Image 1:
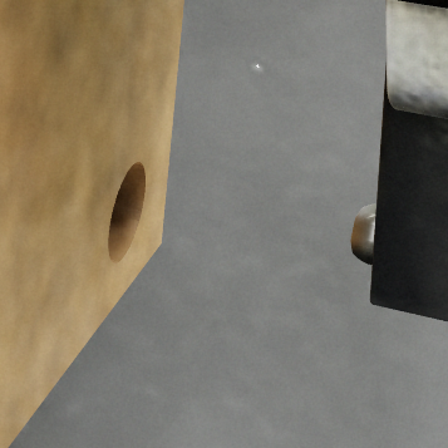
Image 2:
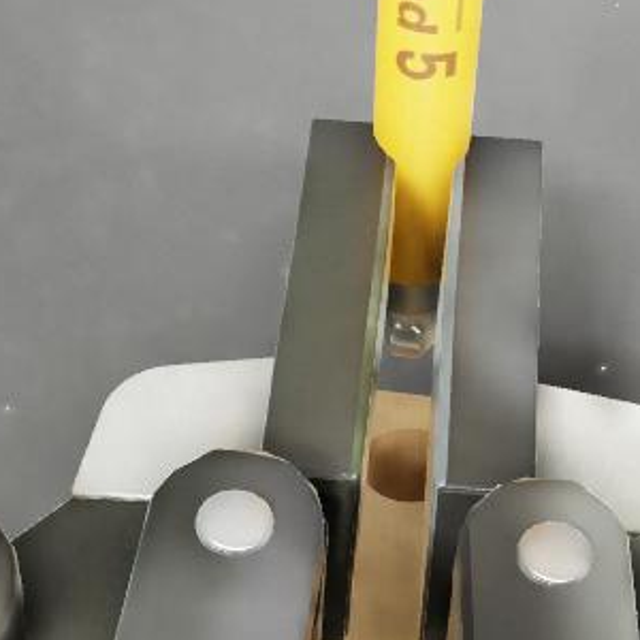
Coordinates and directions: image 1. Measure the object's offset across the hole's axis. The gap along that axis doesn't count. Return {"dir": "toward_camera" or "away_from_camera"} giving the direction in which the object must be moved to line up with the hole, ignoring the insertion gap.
{"dir": "away_from_camera"}

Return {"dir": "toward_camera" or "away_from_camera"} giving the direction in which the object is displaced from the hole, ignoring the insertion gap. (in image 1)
{"dir": "toward_camera"}

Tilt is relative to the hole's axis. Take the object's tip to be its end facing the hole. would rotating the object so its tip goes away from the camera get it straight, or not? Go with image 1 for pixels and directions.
no

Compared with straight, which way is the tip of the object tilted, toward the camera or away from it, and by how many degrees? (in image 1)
Away from the camera, 2°

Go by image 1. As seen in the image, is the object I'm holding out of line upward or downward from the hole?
upward

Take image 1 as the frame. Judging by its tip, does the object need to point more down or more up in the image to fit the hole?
up

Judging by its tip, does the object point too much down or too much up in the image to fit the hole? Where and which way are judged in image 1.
down
